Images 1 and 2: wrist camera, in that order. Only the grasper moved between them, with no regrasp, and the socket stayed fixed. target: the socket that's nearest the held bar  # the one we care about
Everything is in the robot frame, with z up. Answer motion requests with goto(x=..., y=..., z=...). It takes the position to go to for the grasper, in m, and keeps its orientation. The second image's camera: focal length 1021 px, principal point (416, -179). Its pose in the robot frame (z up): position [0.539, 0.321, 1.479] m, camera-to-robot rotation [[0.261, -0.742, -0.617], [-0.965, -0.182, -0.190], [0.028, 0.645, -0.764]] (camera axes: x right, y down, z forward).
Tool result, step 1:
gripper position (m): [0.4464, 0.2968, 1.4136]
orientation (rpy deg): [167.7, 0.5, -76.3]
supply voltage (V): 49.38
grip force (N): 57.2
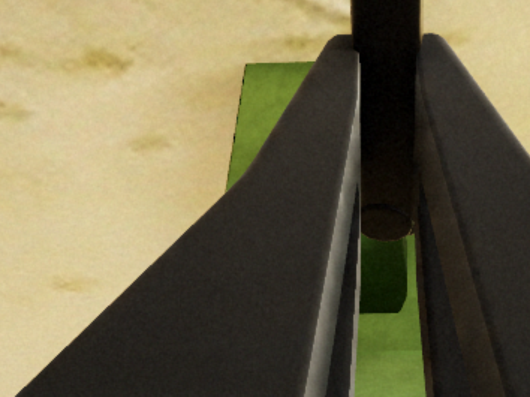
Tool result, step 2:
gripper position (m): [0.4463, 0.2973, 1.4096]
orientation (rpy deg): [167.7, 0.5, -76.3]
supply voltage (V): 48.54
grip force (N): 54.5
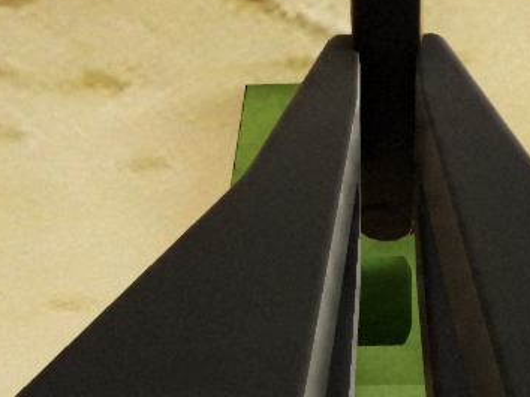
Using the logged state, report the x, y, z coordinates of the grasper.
[0.4463, 0.2973, 1.4096]
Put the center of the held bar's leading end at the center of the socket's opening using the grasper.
goto(x=0.4300, y=0.2967, z=1.4121)
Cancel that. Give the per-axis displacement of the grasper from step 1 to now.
[-0.0001, 0.0005, -0.0040]
